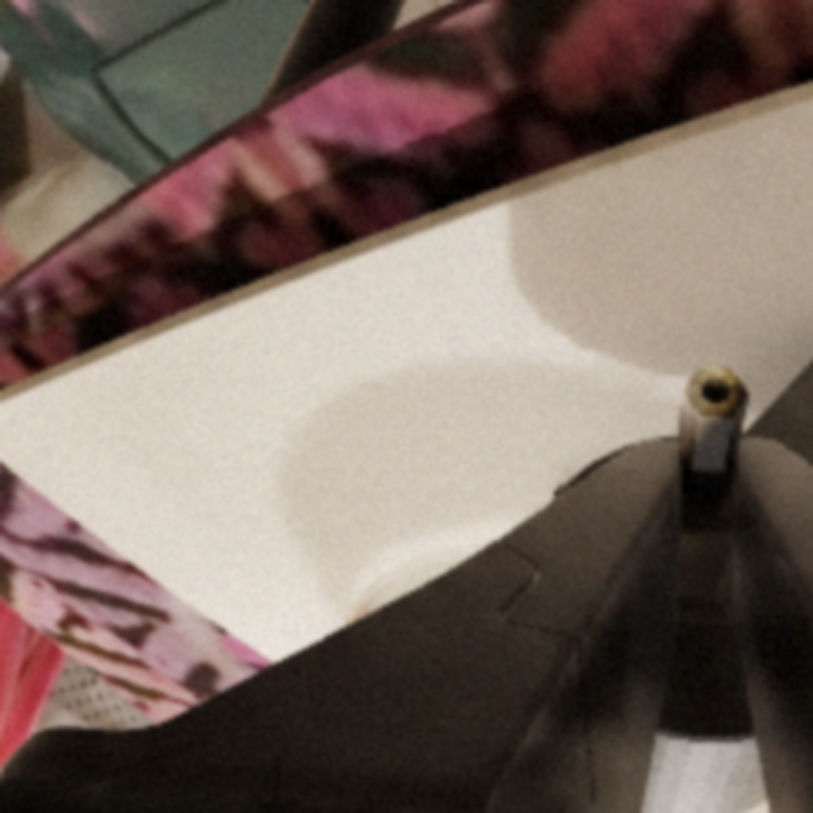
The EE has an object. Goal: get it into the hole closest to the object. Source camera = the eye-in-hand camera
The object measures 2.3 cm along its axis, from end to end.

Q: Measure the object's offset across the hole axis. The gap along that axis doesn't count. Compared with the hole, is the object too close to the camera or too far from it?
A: Too far
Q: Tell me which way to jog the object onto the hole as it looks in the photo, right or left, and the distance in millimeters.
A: Right, 2.6 millimeters
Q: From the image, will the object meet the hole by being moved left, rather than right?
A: No
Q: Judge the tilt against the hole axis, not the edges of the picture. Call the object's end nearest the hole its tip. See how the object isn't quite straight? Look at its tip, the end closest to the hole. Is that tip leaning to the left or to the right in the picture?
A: Right
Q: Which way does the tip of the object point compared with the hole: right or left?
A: Right
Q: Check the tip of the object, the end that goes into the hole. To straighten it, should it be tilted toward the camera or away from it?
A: Toward the camera
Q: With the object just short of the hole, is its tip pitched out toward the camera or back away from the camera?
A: Back away from the camera
